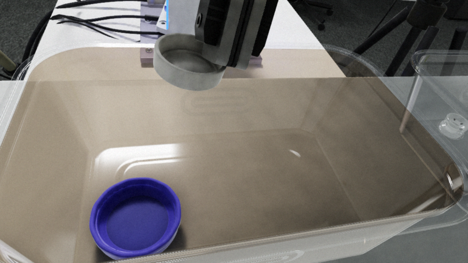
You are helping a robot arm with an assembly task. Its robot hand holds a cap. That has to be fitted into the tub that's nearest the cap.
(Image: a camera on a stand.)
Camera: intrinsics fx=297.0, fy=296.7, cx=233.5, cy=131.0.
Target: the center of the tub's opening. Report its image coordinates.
(240, 113)
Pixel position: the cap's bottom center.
(188, 69)
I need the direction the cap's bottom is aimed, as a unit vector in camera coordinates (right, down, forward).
[-0.31, 0.68, 0.67]
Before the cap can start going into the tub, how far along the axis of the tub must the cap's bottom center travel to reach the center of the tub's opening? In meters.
0.0033 m
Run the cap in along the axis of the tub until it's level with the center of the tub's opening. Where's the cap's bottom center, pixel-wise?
(187, 75)
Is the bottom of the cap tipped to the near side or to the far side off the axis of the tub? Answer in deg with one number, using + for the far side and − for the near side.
-1
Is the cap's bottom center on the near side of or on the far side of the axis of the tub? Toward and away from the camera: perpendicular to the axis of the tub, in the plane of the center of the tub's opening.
Far side
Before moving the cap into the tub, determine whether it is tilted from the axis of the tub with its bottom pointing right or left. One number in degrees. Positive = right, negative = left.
-10
